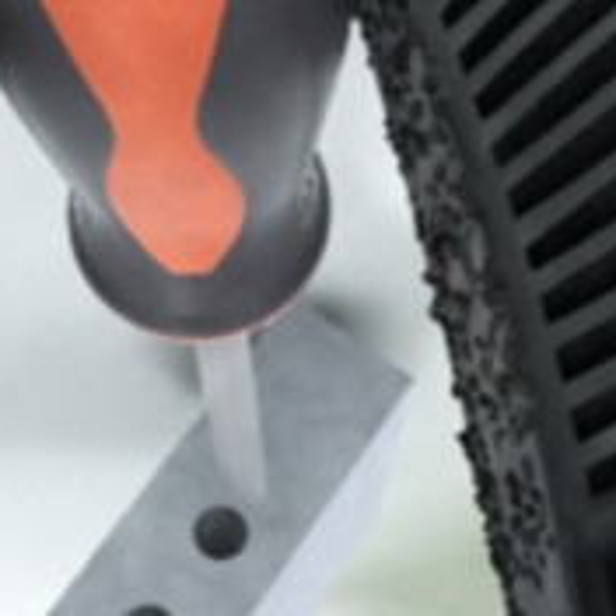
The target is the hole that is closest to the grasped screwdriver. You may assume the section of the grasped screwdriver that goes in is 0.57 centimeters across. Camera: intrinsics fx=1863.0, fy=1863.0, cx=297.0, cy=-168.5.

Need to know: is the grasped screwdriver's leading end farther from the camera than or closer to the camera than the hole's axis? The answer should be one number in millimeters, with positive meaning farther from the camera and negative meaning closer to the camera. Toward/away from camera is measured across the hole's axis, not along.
+1.3

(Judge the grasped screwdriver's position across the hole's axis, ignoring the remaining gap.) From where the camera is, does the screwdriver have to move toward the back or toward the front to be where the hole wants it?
front

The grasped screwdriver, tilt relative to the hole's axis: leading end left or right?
right

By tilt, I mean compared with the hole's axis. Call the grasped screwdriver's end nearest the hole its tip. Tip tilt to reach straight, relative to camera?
8.3° toward the camera.

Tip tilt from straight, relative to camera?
8.3° away from the camera.

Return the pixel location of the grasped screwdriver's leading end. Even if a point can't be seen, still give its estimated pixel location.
[247, 503]

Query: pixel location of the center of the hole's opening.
[220, 532]

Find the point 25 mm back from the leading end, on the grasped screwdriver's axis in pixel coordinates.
[238, 448]

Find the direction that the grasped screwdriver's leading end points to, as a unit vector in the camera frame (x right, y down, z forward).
[0.02, 0.57, 0.82]

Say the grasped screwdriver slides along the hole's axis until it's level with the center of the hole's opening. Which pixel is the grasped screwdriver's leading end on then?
[243, 526]
